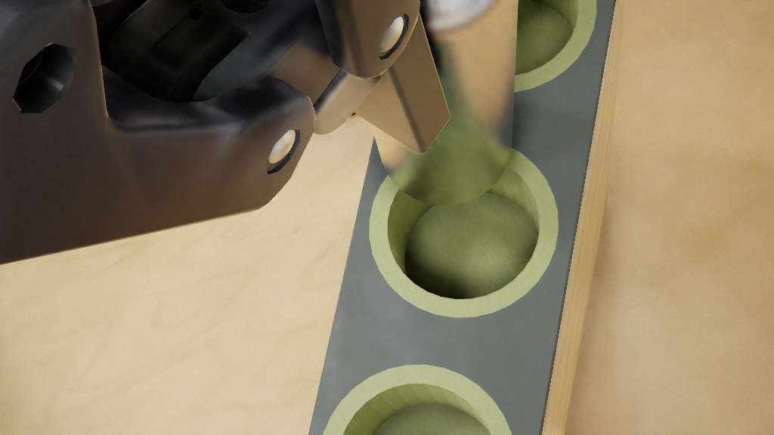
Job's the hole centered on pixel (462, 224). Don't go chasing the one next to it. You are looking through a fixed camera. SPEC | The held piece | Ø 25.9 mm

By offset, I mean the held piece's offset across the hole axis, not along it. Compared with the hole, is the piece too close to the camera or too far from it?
Too far

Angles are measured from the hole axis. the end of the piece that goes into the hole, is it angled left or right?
left

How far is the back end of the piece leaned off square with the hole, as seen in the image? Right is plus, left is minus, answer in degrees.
3°

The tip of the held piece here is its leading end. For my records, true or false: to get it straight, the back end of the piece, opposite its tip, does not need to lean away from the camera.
False
